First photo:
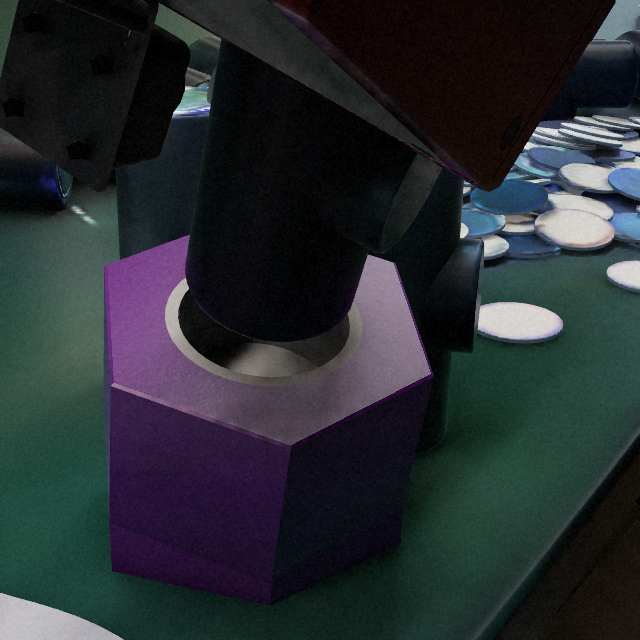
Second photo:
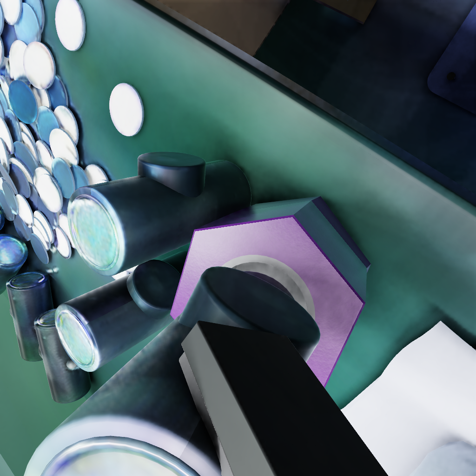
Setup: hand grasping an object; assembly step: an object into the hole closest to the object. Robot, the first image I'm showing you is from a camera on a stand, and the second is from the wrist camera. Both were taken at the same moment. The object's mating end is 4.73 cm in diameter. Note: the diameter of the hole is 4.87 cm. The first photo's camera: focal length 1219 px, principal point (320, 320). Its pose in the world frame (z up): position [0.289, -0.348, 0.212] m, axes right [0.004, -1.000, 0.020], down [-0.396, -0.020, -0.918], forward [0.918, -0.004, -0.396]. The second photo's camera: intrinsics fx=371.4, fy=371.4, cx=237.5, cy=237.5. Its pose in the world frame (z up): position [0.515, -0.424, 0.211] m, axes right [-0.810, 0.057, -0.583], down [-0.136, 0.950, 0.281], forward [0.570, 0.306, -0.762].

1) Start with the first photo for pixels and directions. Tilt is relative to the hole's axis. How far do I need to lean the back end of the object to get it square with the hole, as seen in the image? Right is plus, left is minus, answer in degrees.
-5°
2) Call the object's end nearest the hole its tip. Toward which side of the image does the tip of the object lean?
Left
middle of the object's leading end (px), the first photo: (269, 281)
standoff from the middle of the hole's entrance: 0.0134 m
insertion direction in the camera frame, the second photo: [0.33, -0.21, 0.92]
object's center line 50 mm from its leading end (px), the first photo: (302, 141)
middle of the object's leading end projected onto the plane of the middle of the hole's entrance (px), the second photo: (257, 309)
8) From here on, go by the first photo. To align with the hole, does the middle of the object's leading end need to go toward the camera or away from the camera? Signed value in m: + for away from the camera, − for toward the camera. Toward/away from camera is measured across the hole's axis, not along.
0.0000
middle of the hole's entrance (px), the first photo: (264, 318)
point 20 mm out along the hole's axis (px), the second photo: (245, 327)
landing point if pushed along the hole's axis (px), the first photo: (265, 318)
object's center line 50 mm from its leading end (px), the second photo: (221, 374)
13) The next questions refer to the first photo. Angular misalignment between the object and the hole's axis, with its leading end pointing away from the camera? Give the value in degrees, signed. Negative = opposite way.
7
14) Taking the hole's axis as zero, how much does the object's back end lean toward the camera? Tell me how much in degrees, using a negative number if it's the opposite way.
7
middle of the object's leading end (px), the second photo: (249, 320)
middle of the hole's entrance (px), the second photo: (257, 309)
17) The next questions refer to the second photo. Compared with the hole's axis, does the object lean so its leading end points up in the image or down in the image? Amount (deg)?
down, 5 degrees
